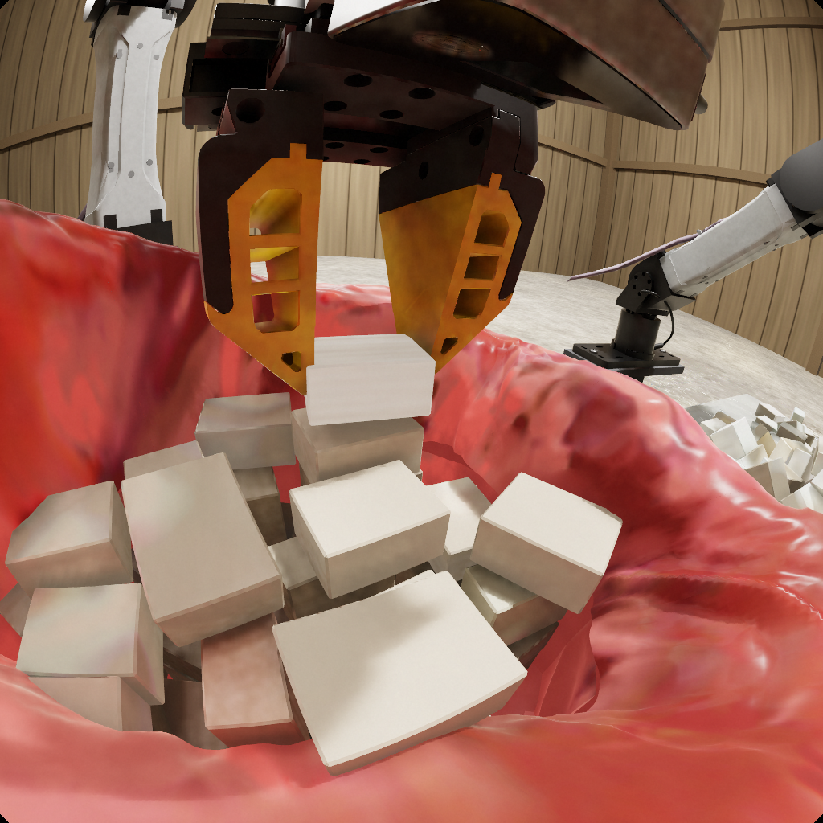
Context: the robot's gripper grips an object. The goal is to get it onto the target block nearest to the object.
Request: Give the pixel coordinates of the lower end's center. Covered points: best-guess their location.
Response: (362, 401)
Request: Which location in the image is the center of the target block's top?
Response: (355, 418)
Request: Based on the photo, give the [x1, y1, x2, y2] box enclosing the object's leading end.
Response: [302, 381, 431, 427]
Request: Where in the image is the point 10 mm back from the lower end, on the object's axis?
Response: (363, 371)
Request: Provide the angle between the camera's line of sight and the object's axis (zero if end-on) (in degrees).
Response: 64°
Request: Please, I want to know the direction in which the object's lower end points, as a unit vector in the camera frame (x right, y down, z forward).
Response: [-0.07, 0.89, 0.45]
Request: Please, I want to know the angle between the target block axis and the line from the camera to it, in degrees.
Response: 61°
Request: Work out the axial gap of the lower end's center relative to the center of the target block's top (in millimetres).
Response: 6 mm
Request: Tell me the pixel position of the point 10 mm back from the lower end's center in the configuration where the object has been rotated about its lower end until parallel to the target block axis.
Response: (363, 371)
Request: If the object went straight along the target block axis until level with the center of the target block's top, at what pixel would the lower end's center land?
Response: (362, 417)
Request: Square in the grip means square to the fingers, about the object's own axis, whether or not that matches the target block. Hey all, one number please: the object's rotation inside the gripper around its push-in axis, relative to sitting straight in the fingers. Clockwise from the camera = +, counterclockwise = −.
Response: 12°
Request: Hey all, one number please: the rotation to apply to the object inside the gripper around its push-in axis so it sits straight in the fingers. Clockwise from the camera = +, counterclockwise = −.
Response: -12°
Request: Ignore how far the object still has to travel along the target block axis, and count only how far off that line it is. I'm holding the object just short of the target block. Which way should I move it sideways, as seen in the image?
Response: Left.
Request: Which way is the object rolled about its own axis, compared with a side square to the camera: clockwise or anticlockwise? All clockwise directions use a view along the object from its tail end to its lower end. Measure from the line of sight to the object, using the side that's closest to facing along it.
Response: Anticlockwise
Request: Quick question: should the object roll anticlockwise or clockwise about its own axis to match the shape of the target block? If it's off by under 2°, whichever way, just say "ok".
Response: Anticlockwise
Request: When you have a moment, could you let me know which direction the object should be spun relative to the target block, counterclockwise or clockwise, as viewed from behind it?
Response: Counterclockwise
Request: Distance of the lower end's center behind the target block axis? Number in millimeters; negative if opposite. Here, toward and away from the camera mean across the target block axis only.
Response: 0
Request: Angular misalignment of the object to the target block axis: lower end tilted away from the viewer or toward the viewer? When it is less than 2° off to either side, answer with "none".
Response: none
